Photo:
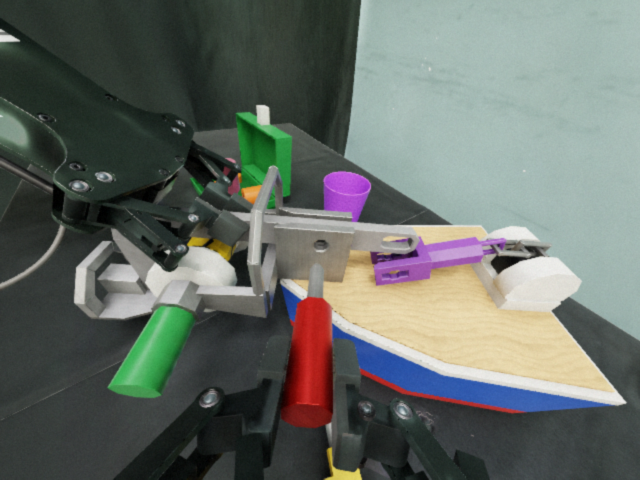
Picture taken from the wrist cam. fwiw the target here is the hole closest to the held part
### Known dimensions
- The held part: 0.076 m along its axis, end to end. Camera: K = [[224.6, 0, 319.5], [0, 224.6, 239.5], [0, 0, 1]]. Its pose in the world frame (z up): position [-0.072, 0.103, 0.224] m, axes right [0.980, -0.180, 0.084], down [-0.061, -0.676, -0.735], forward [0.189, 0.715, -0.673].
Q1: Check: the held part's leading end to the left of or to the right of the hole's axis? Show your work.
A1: Leading end at [317, 266], hole at [320, 246]
Gap along the axis ≈ 17.4 mm
Pushed straight in, it lands at [318, 245]
Its miss has a component of 2.9 px left
Scale that way ≈ 1.53 px/mm
Offset = 2.9 / 1.53 = 1.9 mm
Final answer: left
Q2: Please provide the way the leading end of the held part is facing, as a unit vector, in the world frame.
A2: [0.23, 0.95, -0.20]
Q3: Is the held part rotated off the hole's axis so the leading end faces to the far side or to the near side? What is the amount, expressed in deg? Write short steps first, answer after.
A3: If it were straight, the held part would be seen about 49° from end-on
It's seen about 37° from end-on
Its tail end leans 49 - 37 = 12° to the near side, so its leading end points to the far side
Final answer: 12° to the far side
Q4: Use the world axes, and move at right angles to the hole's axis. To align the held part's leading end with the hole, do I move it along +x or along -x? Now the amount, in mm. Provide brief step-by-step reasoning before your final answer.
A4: Move right ≈ 1.9 mm, along [0.98, -0.20, 0.06]
Move to the far side ≈ 0.1 mm, along [0.06, -0.01, -1.00]
x: 1.9 × 0.98 + 0.1 × 0.06 = 1.9 mm
Final answer: 1.9 mm +x
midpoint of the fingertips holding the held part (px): [310, 359]
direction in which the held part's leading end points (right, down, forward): [0.03, -0.51, 0.86]
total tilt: 12°
